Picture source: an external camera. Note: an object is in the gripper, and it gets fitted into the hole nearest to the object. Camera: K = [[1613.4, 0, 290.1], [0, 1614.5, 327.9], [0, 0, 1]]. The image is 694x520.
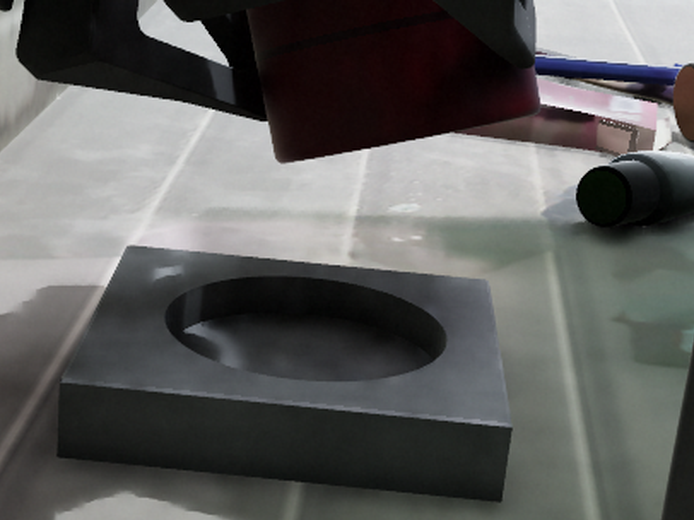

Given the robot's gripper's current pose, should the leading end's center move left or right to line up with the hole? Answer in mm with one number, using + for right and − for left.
-20.1
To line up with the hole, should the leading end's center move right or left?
left
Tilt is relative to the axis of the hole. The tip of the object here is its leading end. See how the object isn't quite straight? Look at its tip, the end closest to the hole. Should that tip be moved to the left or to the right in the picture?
Left
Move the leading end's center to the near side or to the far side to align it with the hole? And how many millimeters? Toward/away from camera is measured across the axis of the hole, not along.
near side, 26.7 mm
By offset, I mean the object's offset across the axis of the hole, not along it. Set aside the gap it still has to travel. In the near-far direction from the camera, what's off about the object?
It's too far from the camera.
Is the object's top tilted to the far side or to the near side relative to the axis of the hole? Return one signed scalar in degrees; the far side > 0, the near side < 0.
13.9
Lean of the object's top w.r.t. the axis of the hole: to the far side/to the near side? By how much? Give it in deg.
far side, 13.9°
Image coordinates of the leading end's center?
(408, 139)
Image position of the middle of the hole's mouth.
(306, 324)
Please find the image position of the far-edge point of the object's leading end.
(413, 136)
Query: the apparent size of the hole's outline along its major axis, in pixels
283 px
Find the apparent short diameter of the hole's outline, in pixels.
103 px
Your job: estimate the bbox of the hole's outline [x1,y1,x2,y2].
[165, 276, 446, 381]
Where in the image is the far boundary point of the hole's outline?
(314, 277)
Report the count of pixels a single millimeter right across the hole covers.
4.2
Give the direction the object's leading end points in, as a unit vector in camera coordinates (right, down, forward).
[0.19, 0.98, 0.11]
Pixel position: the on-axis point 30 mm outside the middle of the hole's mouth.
(317, 204)
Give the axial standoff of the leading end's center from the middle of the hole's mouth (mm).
40.8 mm
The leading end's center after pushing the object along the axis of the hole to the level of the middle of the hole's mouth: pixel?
(391, 295)
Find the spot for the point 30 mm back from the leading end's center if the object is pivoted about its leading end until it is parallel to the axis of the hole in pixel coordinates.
(422, 16)
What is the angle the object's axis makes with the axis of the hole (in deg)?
21.5°
